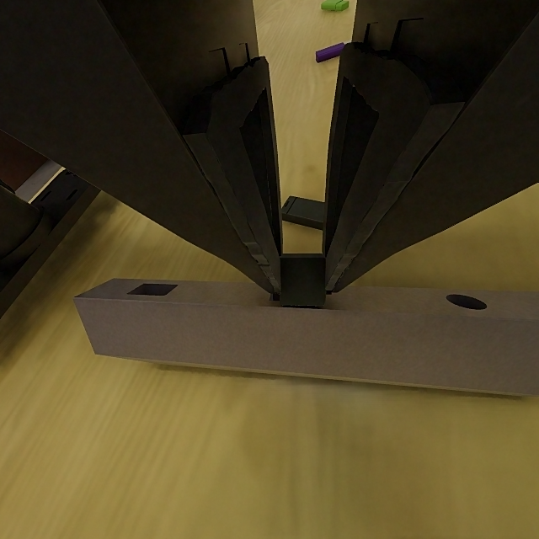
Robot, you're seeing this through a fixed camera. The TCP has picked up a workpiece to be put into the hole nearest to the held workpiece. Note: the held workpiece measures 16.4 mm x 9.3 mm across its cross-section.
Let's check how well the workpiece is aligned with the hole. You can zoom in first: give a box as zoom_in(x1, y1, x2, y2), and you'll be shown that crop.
zoom_in(240, 230, 360, 350)
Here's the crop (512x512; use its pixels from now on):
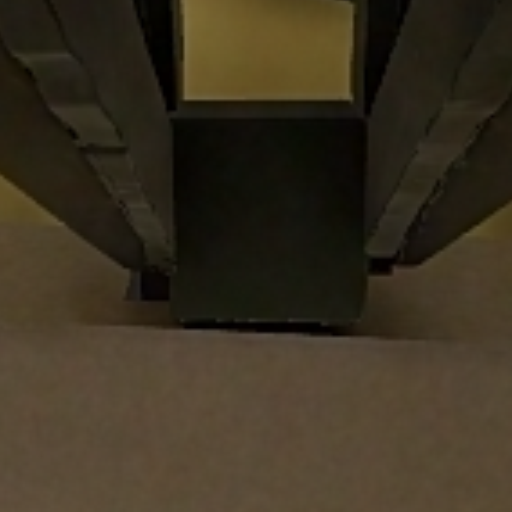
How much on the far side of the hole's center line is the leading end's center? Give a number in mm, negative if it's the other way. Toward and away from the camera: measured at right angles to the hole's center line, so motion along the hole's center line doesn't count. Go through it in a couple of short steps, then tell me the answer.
Leading end at (266, 302), hole at (227, 275)
Gap along the axis ≈ 0.8 mm
Pushed straight in, it lands at (265, 310)
Its miss has a component of 33.4 px to the near side
Scale that way ≈ 5.21 px/mm
Offset = 33.4 / 5.21 = 6.4 mm
So: -6.4
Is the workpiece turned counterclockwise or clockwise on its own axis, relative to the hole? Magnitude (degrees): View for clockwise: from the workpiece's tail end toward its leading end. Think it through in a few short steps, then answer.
Across its leading end, its midline runs from (174, 300) to (360, 304)
Matched to the hole, that would run from (175, 300) to (360, 305)
So it's rolled about 1° counterclockwise
So: Counterclockwise, 1°
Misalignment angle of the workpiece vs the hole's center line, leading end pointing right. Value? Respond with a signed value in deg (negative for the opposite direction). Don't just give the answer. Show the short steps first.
Leading end at (266, 302)
10 mm back along its center line: (266, 194)
If it were straight, that would be at (268, 198)
The difference has a component of 2.1 px left
At about 11.96 px/mm, that's 2.1 / 11.96 = 0.2 mm
Its tail end leans asin(0.2 / 10) = 1° that way, so its leading end points right
So: 1
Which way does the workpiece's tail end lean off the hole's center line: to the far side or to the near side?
Far side
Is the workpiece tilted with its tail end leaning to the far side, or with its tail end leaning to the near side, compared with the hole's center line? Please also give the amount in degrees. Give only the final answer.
Far side, 6°
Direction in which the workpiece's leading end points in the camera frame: [0.04, 0.97, 0.25]
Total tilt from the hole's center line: 6°
